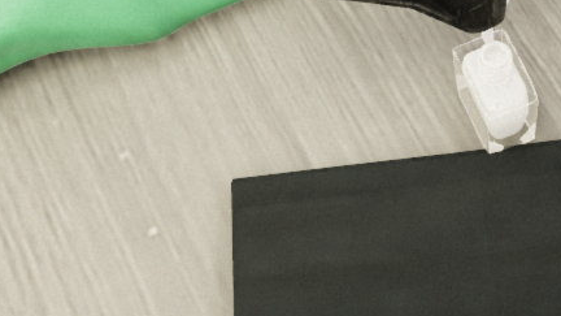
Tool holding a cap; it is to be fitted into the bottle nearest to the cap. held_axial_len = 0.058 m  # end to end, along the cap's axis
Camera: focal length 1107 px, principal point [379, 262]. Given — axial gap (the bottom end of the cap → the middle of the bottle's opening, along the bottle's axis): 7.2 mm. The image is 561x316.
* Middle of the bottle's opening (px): [494, 53]
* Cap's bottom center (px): [488, 42]
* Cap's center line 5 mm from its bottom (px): [487, 33]
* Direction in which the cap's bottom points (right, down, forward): [0.13, 0.35, 0.93]
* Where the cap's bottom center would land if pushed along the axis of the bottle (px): [488, 53]
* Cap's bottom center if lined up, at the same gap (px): [494, 42]

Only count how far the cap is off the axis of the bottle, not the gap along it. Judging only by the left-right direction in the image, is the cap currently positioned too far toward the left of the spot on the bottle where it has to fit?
Yes

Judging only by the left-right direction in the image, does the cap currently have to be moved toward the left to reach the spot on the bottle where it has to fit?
No

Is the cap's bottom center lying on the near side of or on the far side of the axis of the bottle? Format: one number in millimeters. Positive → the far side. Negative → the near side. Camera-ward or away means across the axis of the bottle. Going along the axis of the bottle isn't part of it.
0.1

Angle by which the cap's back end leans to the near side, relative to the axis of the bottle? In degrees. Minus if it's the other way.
-1

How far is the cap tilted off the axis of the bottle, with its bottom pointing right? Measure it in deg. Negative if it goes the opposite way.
1
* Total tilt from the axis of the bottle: 2°
